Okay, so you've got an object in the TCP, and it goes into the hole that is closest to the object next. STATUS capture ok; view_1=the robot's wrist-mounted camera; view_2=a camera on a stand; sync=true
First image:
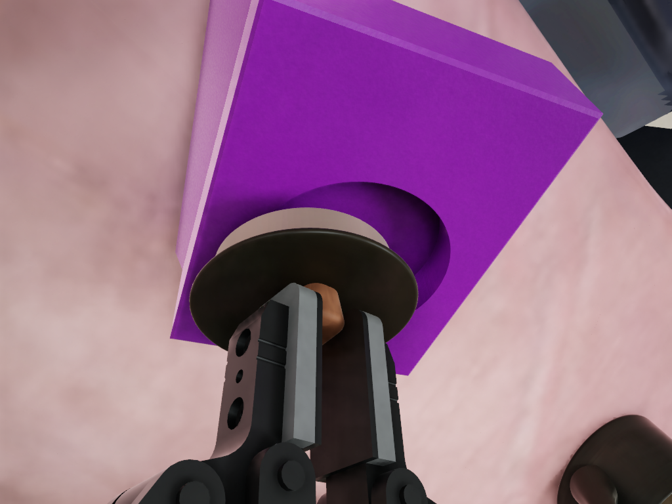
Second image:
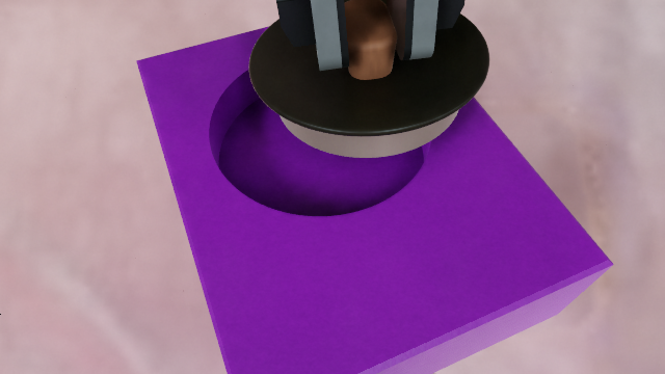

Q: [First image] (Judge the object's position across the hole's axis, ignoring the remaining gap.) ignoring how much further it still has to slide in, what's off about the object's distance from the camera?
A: it's too close

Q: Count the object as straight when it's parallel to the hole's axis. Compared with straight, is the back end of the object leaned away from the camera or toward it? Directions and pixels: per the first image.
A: Away from the camera

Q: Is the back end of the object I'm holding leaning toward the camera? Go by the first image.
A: No.

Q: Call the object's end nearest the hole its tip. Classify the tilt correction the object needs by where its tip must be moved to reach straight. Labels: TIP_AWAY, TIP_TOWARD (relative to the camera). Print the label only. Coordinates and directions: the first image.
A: TIP_AWAY

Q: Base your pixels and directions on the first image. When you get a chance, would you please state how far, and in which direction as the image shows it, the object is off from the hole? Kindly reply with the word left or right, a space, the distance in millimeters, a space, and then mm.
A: left 13.0 mm

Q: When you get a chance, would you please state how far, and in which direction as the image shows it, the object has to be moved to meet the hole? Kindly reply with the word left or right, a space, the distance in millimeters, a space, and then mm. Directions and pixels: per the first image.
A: right 13.0 mm

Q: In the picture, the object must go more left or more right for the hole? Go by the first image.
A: More right
